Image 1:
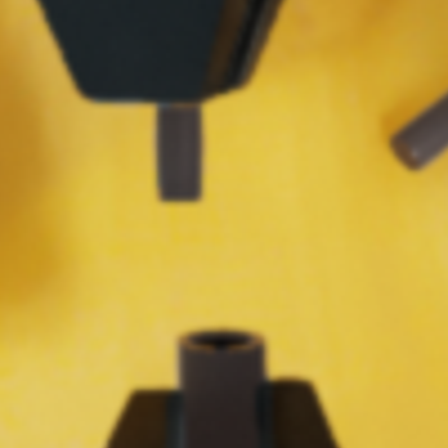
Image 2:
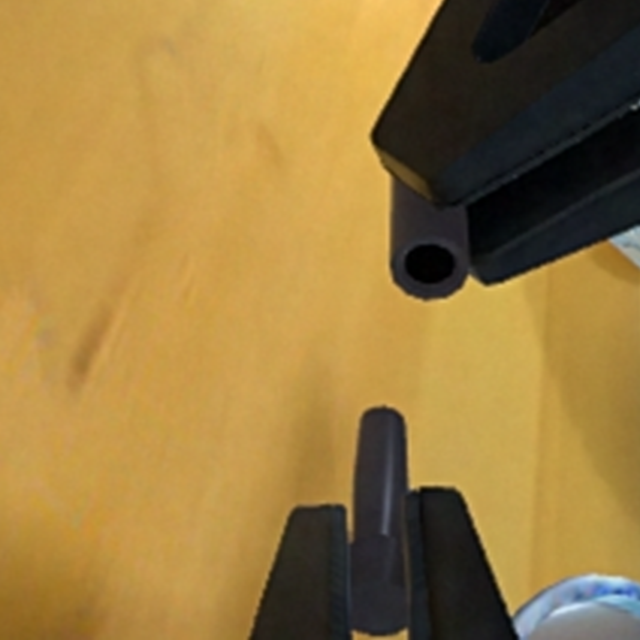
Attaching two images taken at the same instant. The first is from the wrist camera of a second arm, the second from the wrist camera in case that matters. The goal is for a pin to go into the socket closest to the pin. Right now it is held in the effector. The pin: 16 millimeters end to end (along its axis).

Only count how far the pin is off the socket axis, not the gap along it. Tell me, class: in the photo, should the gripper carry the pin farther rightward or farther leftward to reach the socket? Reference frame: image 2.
It should carry it farther rightward.
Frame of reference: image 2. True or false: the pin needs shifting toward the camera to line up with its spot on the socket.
True
